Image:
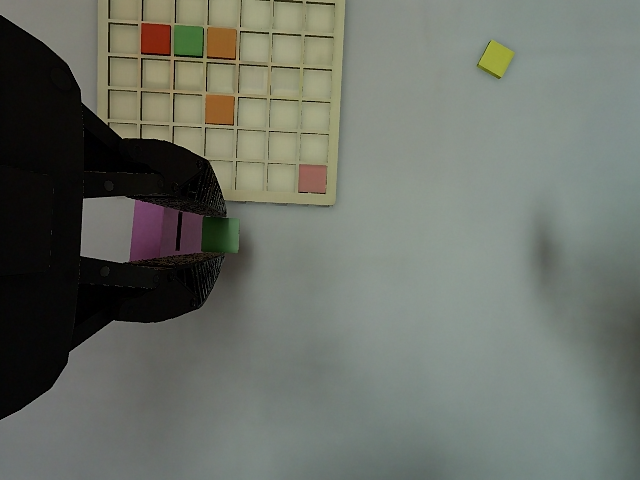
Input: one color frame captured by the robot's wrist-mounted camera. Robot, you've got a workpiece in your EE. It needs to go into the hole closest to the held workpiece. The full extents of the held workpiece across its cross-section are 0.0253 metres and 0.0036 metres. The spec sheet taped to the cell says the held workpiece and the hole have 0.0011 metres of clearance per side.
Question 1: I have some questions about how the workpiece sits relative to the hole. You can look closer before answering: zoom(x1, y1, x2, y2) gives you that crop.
zoom(150, 180, 270, 300)
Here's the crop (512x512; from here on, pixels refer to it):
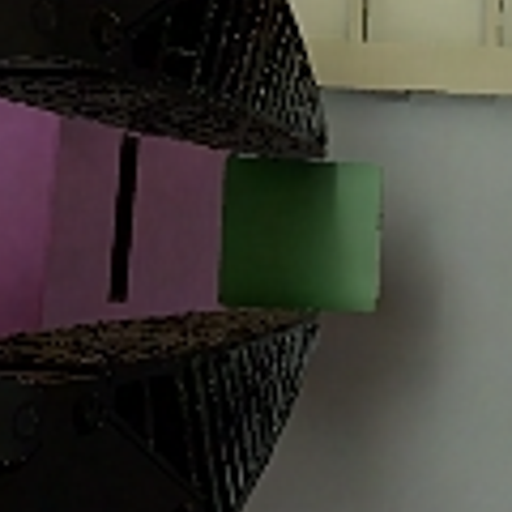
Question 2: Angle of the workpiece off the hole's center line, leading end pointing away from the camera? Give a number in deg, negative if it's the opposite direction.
-8
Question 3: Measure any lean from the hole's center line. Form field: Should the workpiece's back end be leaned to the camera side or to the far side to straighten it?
The back end should be leaned 8° to the camera side.
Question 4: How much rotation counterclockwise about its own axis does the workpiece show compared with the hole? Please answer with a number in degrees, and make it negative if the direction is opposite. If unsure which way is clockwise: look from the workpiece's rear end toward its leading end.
5
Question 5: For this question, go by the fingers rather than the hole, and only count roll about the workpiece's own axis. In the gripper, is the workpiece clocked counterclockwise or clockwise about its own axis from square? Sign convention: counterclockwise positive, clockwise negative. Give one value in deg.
1
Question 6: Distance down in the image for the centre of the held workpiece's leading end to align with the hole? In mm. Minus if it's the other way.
-1.3
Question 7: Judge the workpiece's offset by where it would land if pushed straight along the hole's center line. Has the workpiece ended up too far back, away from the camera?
No
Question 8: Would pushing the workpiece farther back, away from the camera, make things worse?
No
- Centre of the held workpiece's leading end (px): (224, 230)
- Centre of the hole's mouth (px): (124, 218)
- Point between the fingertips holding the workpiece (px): (297, 234)
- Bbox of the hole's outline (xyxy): [109, 138, 138, 296]
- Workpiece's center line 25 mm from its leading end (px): (377, 238)
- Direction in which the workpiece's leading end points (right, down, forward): [-0.99, -0.05, -0.16]
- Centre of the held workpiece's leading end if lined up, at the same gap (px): (249, 224)
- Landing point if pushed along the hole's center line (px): (91, 224)
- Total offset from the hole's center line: 11.3 mm
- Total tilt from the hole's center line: 8°
